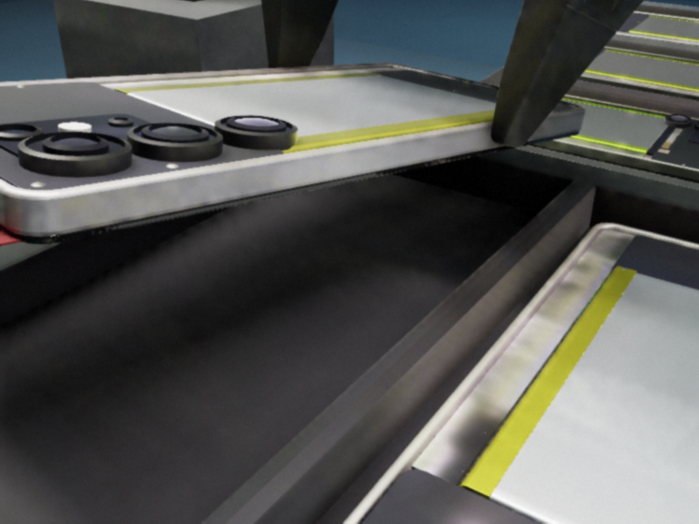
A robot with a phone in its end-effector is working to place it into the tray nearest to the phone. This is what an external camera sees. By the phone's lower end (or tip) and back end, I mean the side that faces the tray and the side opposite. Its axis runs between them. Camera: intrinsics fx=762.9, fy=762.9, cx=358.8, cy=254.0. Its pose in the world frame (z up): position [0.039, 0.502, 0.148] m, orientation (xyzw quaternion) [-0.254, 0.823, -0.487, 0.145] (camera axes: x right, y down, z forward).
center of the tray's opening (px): [263, 254]
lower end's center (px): [278, 132]
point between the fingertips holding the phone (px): [390, 110]
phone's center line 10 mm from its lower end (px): [281, 91]
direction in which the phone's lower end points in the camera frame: [-0.10, 0.92, 0.37]
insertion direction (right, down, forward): [-0.01, 0.88, 0.48]
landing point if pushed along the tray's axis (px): [282, 228]
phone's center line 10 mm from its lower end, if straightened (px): [276, 92]
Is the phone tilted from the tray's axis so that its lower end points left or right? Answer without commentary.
left
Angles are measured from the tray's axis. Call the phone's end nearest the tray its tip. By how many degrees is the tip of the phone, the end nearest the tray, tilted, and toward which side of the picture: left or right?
6° to the left
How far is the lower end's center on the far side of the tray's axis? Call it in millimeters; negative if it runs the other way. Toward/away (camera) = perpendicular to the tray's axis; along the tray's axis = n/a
+13.6
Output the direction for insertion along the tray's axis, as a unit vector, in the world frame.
[0.00, 0.00, -1.00]
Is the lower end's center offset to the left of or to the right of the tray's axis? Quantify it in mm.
right, 5.2 mm
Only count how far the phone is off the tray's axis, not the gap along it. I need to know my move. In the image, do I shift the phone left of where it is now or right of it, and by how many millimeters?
Left of it, 5.2 mm
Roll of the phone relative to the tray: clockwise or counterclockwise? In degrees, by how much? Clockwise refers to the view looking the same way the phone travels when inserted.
clockwise, 10°
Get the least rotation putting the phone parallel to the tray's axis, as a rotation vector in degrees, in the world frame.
[-9, 0, 0]
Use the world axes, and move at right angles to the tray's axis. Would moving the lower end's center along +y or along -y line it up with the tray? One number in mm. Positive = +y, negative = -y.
+13.7
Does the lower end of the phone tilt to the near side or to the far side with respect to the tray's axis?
near side
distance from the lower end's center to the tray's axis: 14.6 mm
